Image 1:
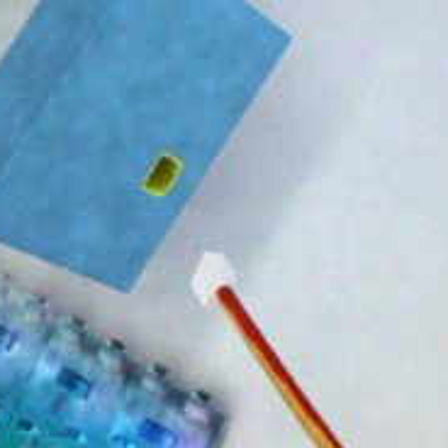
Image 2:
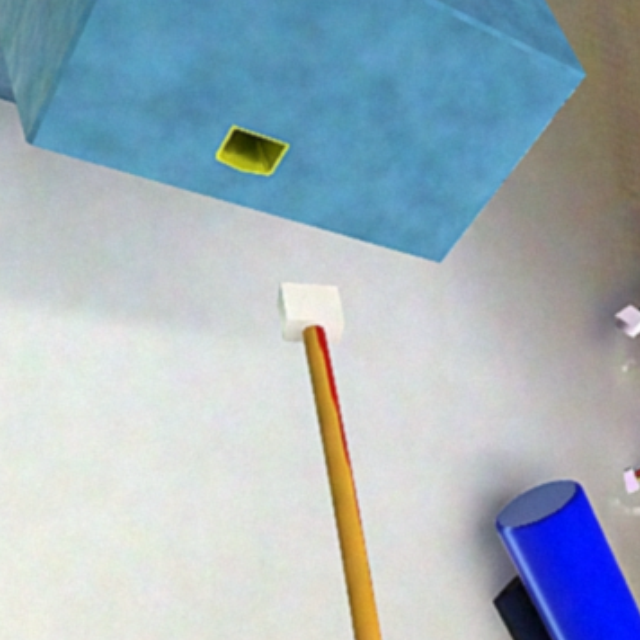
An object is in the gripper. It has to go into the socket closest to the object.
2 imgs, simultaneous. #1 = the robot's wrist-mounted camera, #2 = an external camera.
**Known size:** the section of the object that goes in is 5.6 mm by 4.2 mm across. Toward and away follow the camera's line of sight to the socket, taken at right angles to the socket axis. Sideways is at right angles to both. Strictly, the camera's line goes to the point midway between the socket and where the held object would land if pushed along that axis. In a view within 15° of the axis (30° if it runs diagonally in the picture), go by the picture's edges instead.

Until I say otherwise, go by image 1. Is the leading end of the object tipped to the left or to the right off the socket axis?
right
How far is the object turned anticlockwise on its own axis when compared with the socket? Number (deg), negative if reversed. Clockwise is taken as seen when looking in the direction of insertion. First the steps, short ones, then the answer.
Across its leading end, its midline runs from (196, 267) to (218, 269)
Matched to the socket, that would run from (198, 263) to (216, 272)
So it's rolled about 20° anticlockwise
Answer: 20
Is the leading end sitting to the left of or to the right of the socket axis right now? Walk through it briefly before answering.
Leading end at (207, 268), socket at (163, 175)
Gap along the axis ≈ 28.1 mm
Pushed straight in, it lands at (129, 183)
Its miss has a component of 29.7 px to the left
Scale that way ≈ 5.84 px/mm
Offset = 29.7 / 5.84 = 5.1 mm
Answer: left
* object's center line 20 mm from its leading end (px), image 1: (266, 373)
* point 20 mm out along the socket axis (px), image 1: (218, 229)
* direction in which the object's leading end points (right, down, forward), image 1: [-0.35, -0.39, 0.85]
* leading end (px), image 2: (306, 296)
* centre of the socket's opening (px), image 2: (251, 153)
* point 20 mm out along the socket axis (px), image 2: (297, 279)
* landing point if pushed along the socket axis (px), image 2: (238, 109)
